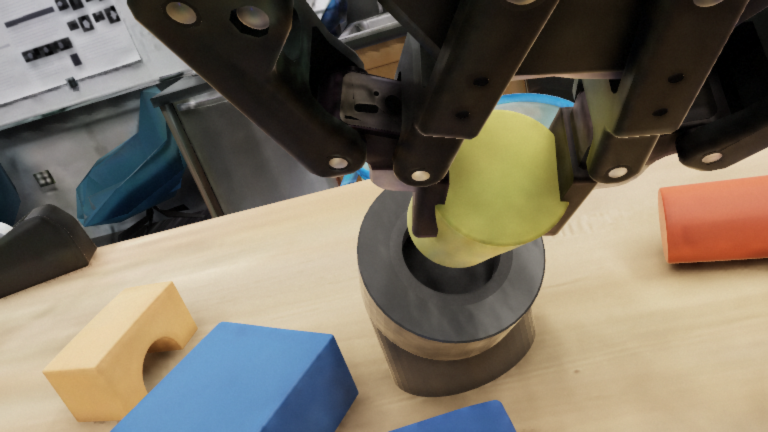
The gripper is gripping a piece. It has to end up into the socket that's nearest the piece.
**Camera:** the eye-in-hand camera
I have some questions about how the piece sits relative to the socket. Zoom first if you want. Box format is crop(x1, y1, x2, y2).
crop(190, 0, 610, 420)
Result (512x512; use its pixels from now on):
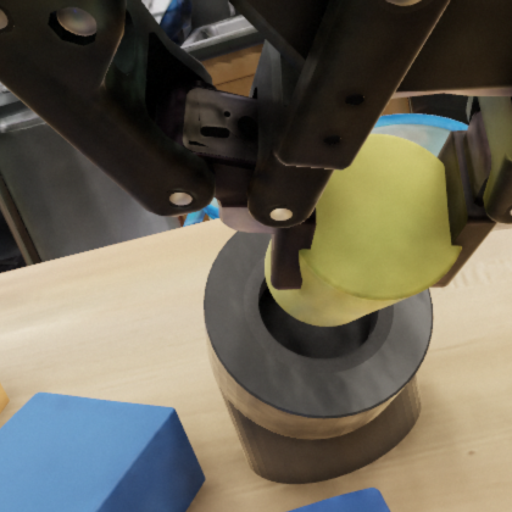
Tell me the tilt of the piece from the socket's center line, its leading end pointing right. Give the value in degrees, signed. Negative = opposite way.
-6
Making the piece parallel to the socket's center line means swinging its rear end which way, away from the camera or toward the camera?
away
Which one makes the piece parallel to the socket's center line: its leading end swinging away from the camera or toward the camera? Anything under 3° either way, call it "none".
toward
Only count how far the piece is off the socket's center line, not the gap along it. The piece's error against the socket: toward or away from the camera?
Away
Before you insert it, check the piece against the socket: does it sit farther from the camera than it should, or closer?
Farther
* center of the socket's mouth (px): (318,303)
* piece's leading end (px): (323,269)
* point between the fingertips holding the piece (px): (355,253)
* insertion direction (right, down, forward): [-0.01, 0.42, 0.91]
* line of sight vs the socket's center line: 23°
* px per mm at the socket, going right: 3.0
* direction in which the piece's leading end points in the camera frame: [-0.03, 0.18, 0.98]
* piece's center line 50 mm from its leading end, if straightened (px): (349,188)
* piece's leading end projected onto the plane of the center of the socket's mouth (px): (319,281)
